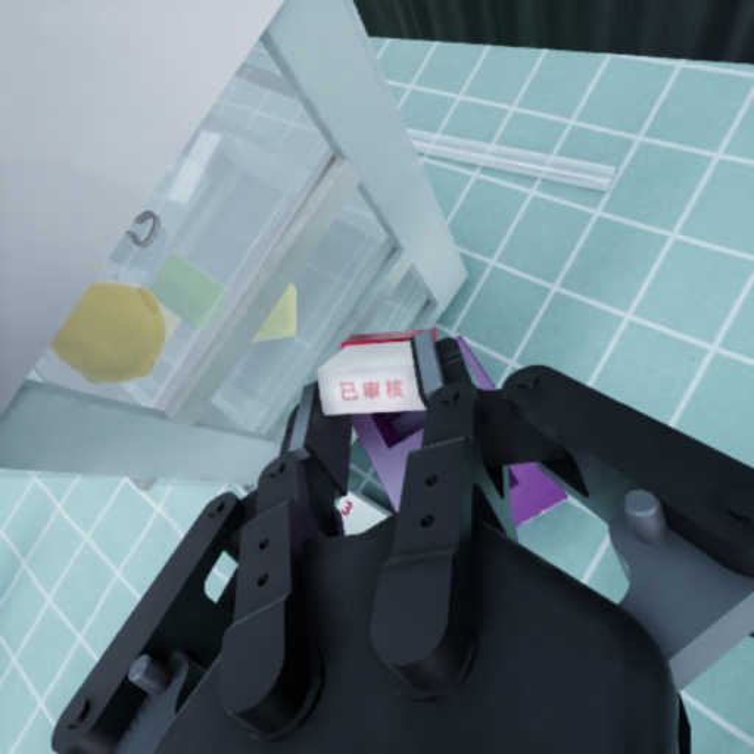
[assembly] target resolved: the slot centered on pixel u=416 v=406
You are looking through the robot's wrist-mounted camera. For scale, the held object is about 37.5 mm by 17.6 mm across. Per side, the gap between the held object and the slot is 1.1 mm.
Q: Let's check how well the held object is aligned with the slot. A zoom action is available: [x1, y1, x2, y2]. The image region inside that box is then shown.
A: [250, 160, 630, 540]
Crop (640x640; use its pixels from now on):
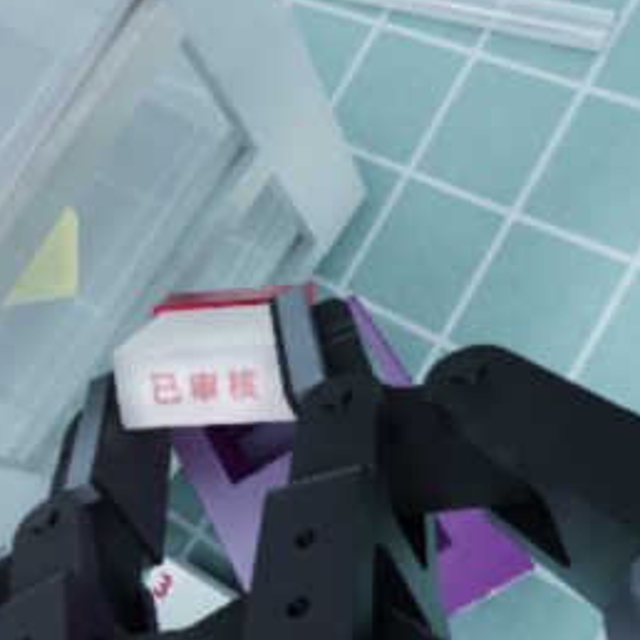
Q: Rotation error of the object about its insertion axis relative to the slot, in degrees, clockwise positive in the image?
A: +30
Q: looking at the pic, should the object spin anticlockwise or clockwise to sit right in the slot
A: anticlockwise
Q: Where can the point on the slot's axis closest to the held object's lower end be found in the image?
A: (269, 407)
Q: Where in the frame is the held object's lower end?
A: (244, 322)
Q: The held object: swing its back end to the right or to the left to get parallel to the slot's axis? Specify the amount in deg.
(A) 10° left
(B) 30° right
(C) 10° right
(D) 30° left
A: A
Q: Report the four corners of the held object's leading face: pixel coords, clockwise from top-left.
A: (169, 294), (314, 282), (319, 350), (177, 359)
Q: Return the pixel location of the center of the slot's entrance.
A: (279, 413)
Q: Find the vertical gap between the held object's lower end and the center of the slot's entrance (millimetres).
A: 8.4 mm
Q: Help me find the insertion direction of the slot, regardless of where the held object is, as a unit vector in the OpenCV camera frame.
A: [0.35, 0.24, 0.90]
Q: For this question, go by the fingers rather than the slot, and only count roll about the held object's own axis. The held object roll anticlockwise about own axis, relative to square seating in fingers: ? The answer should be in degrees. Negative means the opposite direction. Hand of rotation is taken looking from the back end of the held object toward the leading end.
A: -20
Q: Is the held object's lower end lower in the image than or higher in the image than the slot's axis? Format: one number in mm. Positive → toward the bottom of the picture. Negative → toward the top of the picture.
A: -22.9
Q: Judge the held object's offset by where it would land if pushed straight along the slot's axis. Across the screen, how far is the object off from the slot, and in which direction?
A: 6.5 mm to the left
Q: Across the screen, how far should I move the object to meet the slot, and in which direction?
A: 6.5 mm to the right
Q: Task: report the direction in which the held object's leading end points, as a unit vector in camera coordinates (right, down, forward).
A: [0.15, -0.23, 0.96]
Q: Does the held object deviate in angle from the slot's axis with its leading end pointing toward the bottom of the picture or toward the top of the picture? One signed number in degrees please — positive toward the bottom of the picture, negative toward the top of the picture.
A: -28
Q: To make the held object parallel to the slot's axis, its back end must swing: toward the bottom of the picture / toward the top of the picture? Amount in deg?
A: up, 28°
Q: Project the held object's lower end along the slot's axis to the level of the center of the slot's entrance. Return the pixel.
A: (254, 331)
